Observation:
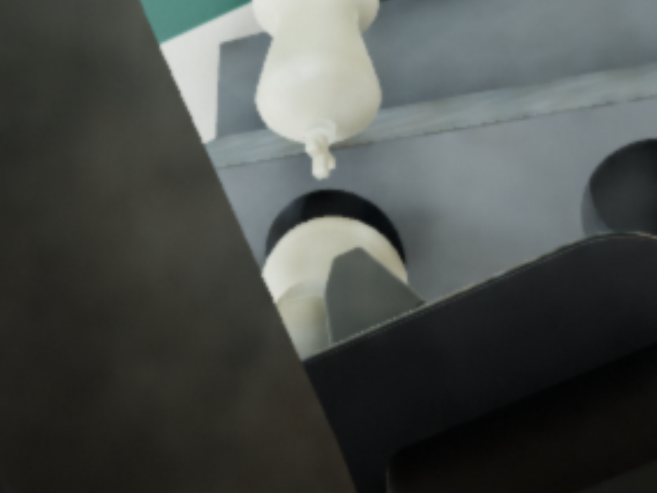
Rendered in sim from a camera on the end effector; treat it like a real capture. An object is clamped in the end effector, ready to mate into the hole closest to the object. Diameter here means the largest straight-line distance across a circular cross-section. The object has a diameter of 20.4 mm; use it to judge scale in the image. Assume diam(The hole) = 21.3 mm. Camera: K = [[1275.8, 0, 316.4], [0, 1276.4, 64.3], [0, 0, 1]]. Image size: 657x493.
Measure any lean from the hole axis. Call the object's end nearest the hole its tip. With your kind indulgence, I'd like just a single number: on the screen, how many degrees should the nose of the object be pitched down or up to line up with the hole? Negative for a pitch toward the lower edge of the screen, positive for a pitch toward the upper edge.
+3°
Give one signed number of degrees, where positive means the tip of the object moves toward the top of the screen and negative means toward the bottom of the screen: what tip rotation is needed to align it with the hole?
3
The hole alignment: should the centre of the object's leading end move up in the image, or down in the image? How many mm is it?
1.5 mm up
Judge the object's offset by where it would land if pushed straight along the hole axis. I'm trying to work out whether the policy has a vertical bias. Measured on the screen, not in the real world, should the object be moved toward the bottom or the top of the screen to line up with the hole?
Top
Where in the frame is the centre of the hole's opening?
(334, 260)
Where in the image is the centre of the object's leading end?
(335, 286)
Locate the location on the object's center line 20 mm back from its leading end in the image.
(318, 328)
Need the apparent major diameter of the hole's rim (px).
146
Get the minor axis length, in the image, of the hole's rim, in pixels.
134
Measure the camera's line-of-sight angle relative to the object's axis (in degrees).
16
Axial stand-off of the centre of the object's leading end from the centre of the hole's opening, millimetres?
7.6 mm
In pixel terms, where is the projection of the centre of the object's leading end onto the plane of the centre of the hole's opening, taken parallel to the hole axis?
(348, 271)
